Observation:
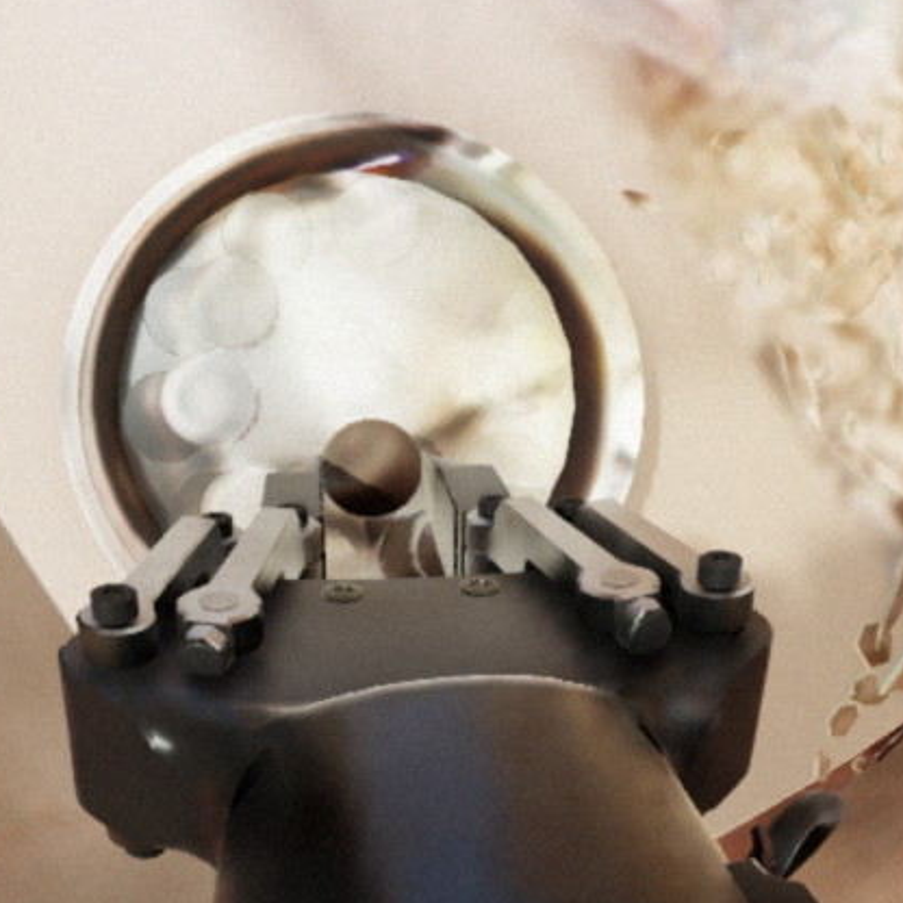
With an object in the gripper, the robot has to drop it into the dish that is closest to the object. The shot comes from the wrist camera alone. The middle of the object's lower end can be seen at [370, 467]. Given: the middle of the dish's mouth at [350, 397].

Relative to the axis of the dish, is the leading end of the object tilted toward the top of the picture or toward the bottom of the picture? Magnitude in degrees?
Unclear from this view: somewhere between 33° up and 30° down. I'd look again from closer, or from another side.
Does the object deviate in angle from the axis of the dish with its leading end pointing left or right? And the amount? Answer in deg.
Can't tell exactly from this view: somewhere between 25° left and 38° right. A closer look or another angle would help.
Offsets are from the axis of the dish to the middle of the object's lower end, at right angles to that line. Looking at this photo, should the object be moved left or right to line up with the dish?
It should be moved left.
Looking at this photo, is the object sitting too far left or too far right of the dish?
It's sitting too far right.
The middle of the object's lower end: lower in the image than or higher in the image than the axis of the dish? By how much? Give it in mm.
17 mm lower
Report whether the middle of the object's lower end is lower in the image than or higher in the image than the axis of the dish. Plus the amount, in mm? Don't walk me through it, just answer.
17 mm lower
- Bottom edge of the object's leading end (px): [370, 516]
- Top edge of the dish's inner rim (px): [350, 129]
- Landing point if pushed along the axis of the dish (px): [370, 467]
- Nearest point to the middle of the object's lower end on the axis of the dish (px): [350, 397]
